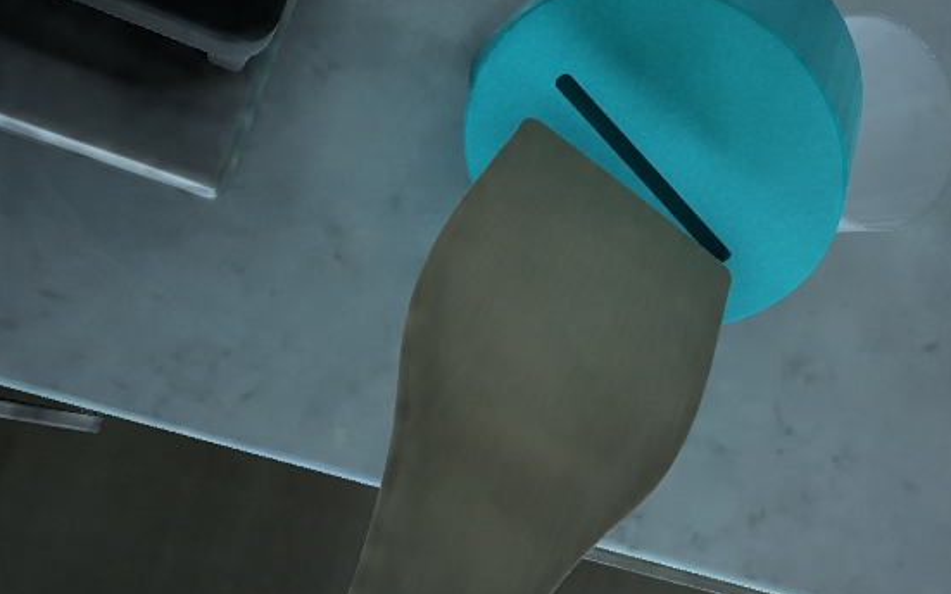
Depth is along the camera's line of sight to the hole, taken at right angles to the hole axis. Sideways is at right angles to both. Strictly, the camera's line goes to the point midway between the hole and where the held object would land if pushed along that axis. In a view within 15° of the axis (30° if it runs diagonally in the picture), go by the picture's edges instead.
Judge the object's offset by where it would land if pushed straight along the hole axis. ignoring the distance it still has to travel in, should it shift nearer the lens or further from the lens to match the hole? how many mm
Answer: further from the lens, 4.9 mm
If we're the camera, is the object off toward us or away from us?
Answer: toward us
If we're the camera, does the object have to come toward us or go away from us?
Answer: away from us
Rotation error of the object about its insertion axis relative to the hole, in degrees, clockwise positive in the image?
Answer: -10
